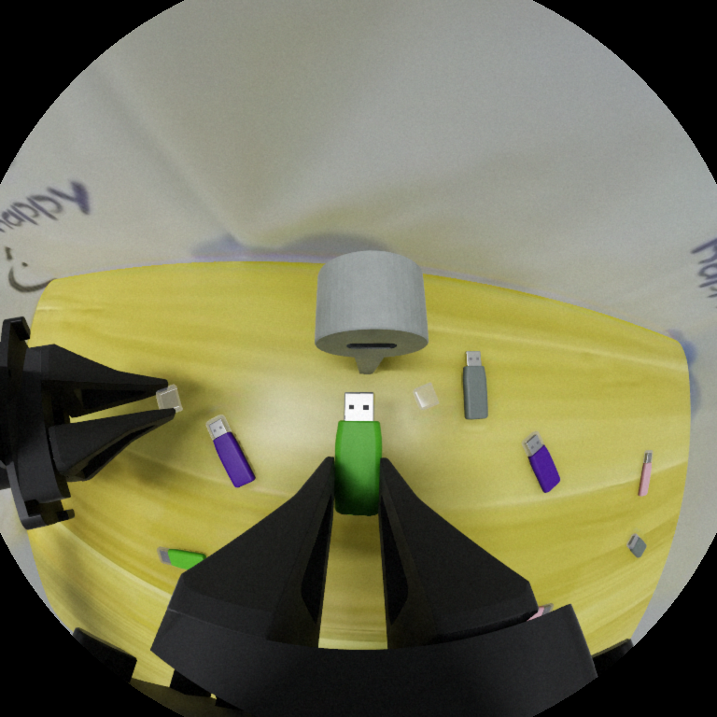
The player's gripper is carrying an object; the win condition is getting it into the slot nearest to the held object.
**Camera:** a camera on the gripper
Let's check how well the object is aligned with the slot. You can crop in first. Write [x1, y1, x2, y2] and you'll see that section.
[280, 280, 550, 550]
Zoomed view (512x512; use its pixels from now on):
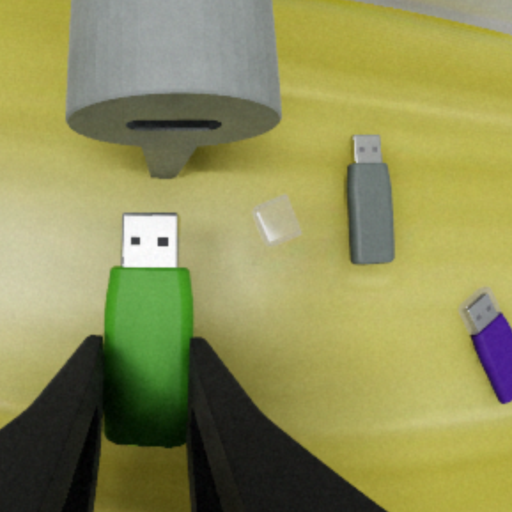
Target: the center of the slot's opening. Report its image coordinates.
[173, 125]
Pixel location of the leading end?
[151, 213]
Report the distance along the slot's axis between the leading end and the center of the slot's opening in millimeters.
19 mm
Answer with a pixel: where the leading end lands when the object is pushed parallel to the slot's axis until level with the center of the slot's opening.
[150, 125]
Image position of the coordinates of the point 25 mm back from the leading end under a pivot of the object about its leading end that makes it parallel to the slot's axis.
[151, 330]
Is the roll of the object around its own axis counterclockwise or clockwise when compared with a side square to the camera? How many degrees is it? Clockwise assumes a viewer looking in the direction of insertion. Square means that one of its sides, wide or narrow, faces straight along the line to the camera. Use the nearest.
counterclockwise, 8.2°
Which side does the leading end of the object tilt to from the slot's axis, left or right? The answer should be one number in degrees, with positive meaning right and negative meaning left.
1.5
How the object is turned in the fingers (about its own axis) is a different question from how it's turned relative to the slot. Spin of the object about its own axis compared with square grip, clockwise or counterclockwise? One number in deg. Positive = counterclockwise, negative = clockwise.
8.6
